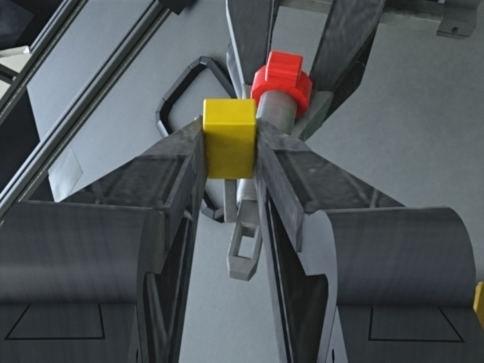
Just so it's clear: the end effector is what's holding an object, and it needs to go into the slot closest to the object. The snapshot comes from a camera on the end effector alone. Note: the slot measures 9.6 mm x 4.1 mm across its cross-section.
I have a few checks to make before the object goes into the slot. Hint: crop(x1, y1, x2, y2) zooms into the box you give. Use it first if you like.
crop(140, 150, 290, 300)
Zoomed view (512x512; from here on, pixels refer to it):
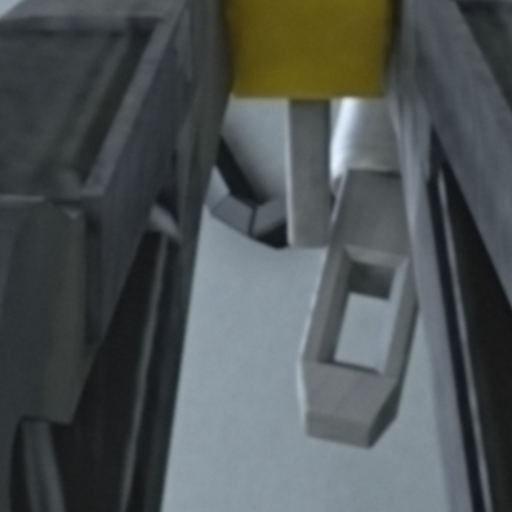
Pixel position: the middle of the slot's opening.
[363, 309]
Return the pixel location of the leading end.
[309, 231]
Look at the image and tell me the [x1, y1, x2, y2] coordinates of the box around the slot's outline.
[324, 251, 400, 368]
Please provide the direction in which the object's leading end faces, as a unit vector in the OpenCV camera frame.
[-0.01, 0.56, 0.83]
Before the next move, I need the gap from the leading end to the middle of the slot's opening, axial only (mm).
1.6 mm
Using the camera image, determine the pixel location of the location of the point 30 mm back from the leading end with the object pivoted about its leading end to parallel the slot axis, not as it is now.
[310, 53]
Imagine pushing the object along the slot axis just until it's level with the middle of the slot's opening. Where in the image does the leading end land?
[309, 239]
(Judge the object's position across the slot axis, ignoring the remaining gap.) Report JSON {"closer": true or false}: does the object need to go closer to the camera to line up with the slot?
{"closer": true}
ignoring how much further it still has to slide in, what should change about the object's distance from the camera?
make it closer
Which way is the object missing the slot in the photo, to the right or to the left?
It's missing it to the left.
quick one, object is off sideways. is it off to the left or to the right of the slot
to the left
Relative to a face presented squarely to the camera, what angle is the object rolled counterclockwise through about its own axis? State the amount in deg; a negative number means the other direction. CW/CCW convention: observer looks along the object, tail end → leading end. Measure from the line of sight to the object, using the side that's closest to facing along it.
-1
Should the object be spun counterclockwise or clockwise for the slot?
Clockwise
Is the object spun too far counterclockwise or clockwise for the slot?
Counterclockwise
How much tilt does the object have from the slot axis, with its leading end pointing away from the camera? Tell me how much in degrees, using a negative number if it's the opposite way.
-5
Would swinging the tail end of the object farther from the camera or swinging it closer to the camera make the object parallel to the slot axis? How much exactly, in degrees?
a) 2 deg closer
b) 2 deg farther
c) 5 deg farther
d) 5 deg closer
d
